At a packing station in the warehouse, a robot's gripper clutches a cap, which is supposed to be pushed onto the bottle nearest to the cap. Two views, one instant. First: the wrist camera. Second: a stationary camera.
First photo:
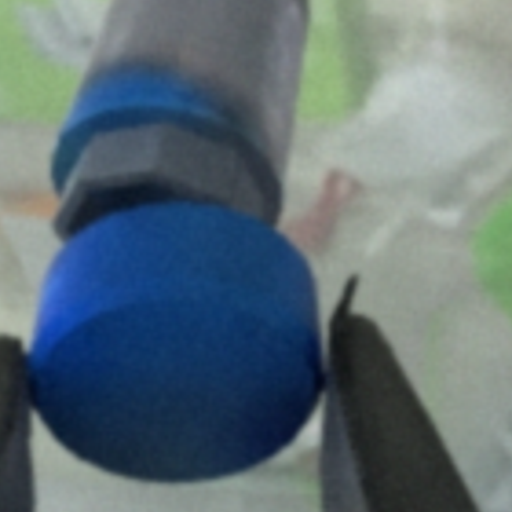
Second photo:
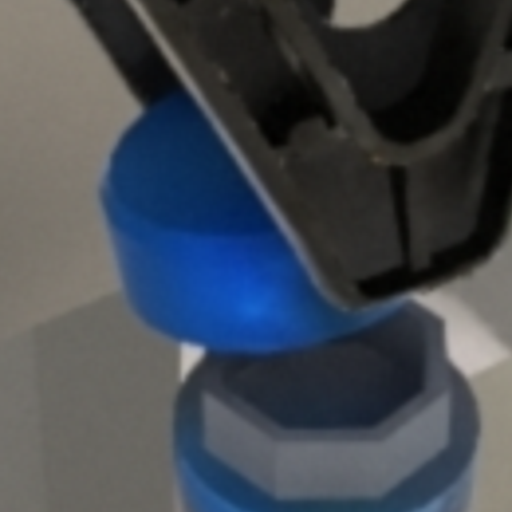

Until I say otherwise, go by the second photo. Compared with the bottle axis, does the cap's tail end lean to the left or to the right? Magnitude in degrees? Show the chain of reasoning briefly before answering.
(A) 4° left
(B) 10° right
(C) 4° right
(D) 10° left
Leading end at (284, 248)
10 mm back along its center line: (262, 142)
If it were straight, that would be at (286, 147)
The difference has a component of 24.0 px to the left
At about 13.18 px/mm, that's 24.0 / 13.18 = 1.8 mm
Its tail end leans asin(1.8 / 10) = 10° that way, so its leading end points to the right
Answer: D

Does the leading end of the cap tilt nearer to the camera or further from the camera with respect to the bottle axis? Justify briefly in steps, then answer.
If it were straight, the cap would be seen about 50° from end-on
It's seen about 56° from end-on
Its tail end leans 56 - 50 = 6° further from the camera, so its leading end points nearer to the camera
Answer: Nearer

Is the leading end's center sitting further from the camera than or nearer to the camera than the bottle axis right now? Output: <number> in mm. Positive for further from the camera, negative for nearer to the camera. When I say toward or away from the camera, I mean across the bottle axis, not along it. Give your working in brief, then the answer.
The second photo: leading end at (284, 248), bottle at (326, 353)
The first photo: leading end at (179, 305), bottle at (152, 241)
Let g be the gap along the axis, d the offset away from the second photo's camera, and s the offset to the right in the second photo
s ≈ -3.5 mm
In the second photo it looks 8.1 mm out along the axis: 0.73 g + 0.68 d + 0.01 s = 8.1
In the first photo it looks 4.0 mm across the axis (right is positive): 0.97 d - 0.26 s = 4.0
Solving: g = 8.2 mm, d = 3.2 mm
Answer: 3.2
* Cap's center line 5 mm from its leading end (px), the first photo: (178, 350)
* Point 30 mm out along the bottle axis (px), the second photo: (336, 44)
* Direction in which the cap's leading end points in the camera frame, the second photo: [0.16, 0.84, 0.51]
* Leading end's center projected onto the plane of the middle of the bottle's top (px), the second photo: (282, 325)
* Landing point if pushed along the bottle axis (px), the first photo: (194, 235)

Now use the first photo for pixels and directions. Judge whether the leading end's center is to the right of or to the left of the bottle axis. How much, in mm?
4.0 mm right
